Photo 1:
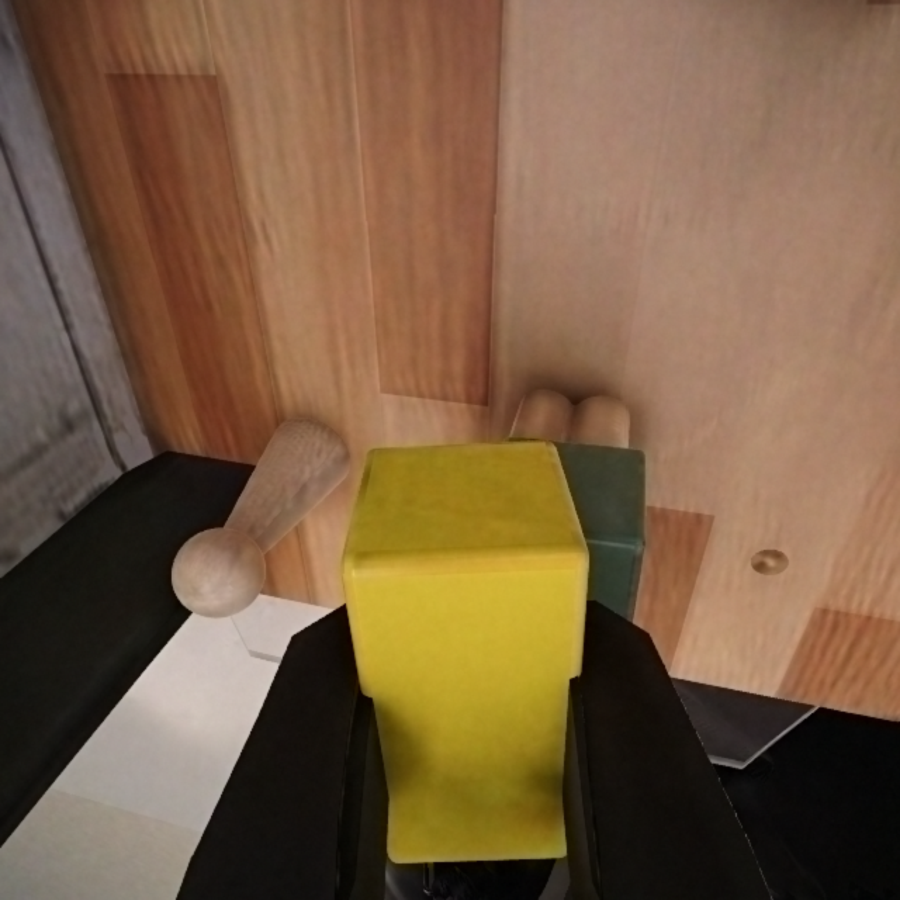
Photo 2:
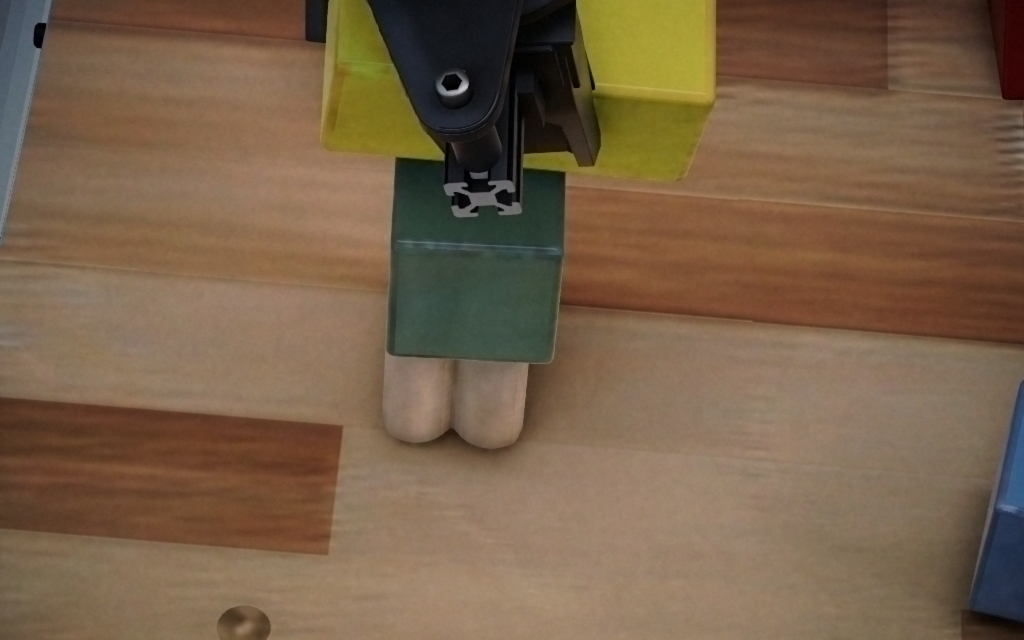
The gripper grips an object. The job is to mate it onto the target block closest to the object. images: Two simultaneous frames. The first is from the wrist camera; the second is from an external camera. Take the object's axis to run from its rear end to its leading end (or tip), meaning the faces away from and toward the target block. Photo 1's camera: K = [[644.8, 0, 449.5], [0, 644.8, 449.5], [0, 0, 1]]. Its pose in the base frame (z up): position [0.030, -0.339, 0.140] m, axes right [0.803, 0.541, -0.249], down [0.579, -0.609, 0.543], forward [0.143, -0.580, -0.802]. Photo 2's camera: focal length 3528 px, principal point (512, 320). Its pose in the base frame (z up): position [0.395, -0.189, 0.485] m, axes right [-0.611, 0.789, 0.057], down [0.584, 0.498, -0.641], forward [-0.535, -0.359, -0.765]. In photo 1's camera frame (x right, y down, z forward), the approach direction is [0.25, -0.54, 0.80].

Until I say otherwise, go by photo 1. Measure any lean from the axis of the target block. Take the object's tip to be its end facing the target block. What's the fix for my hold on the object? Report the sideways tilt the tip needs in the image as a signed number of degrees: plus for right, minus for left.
14°

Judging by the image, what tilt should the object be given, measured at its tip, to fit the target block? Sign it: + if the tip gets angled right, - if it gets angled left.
14°
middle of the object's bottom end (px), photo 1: (467, 593)
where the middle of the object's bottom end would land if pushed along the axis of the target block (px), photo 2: (503, 121)
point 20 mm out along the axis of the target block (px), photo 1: (537, 685)

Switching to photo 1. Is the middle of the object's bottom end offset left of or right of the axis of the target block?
left

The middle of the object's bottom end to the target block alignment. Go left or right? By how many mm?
14.6 mm right
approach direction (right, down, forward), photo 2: [-0.06, 0.64, 0.77]
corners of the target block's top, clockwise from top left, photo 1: (472, 520), (648, 544), (627, 659), (475, 632)

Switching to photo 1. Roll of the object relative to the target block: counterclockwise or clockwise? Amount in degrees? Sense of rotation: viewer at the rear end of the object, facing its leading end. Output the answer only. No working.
1° counterclockwise
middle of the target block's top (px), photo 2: (480, 183)
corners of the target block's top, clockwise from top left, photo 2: (397, 113), (568, 123), (565, 255), (388, 245)

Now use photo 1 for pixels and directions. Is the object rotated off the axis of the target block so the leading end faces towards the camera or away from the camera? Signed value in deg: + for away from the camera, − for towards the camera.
7
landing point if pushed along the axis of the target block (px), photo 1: (475, 566)

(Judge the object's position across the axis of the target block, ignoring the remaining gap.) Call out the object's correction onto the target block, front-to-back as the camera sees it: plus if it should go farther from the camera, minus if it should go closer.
+1.2 mm

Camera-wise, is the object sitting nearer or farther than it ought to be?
nearer
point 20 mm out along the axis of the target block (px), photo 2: (486, 99)
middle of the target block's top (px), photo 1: (553, 592)
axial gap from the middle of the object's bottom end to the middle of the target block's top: 6.8 mm
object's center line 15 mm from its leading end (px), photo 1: (469, 659)
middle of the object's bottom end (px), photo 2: (505, 93)
